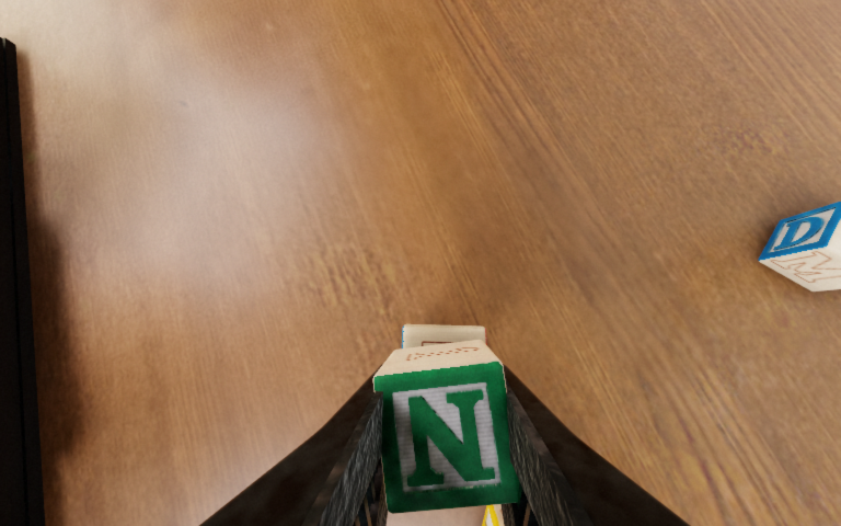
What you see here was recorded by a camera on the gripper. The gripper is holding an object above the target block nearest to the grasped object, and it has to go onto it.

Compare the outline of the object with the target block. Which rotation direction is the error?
Counterclockwise
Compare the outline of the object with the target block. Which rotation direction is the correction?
Clockwise
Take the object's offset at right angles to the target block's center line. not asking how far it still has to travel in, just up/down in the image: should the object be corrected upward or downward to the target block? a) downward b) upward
b
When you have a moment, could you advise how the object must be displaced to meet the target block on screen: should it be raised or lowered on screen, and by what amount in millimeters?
Raised, 6 mm
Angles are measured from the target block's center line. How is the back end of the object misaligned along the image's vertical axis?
Tilted down
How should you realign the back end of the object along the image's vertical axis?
Tilt it up
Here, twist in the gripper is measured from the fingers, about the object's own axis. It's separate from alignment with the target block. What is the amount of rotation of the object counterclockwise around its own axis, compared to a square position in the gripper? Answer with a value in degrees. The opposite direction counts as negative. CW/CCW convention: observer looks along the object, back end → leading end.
7
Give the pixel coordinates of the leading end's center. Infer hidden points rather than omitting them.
(443, 390)
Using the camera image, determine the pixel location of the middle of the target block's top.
(443, 369)
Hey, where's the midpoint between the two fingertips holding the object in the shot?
(443, 379)
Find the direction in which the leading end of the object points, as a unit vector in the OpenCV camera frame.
[0.07, 0.10, 0.99]
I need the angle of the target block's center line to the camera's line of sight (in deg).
8°
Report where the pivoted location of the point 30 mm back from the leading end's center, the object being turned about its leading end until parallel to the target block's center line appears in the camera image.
(445, 420)
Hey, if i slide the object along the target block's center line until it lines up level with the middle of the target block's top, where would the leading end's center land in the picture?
(443, 388)
